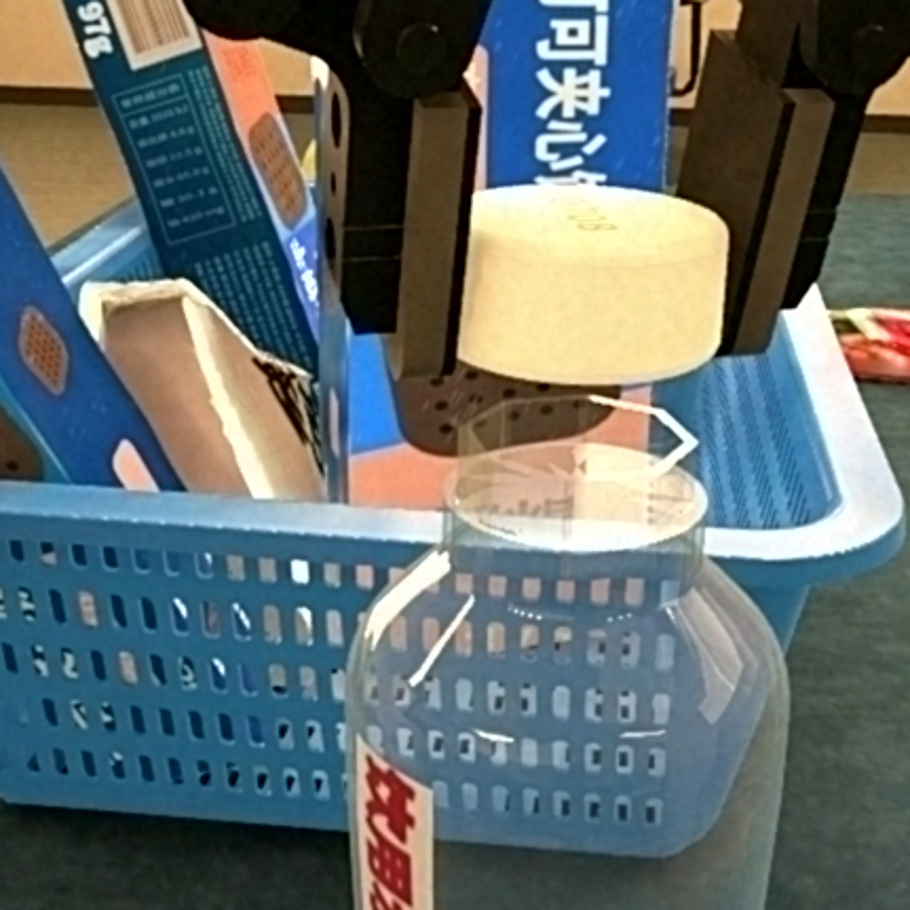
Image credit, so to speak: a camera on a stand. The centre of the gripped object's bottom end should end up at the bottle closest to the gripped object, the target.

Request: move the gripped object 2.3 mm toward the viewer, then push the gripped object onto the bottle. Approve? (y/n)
Yes. It's already straight, so go ahead.
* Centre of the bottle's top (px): (577, 434)
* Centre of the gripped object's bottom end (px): (575, 340)
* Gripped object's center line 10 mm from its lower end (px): (579, 264)
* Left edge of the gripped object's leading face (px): (435, 333)
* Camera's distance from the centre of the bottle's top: 18.5 cm
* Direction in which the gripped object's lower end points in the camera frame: [-0.03, 0.95, 0.31]
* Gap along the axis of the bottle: 11.9 mm
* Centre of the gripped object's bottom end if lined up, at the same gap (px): (581, 346)
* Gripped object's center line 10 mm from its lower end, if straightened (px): (579, 264)
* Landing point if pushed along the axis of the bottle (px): (572, 428)
